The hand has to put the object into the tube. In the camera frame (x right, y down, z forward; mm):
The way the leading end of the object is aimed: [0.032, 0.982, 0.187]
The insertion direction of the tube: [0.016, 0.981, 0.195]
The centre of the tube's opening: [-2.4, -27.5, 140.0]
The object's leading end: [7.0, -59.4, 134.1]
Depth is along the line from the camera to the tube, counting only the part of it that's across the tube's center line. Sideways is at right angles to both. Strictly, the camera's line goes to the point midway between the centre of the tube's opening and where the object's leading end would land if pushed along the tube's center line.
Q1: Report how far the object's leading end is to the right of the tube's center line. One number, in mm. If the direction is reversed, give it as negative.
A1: 10
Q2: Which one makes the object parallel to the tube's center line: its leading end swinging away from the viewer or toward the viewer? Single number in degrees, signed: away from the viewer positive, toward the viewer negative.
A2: 0
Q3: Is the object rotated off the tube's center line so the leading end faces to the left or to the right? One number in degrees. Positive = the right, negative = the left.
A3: 1
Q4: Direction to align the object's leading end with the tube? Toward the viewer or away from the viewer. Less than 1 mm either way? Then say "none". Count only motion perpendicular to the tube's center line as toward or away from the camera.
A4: none
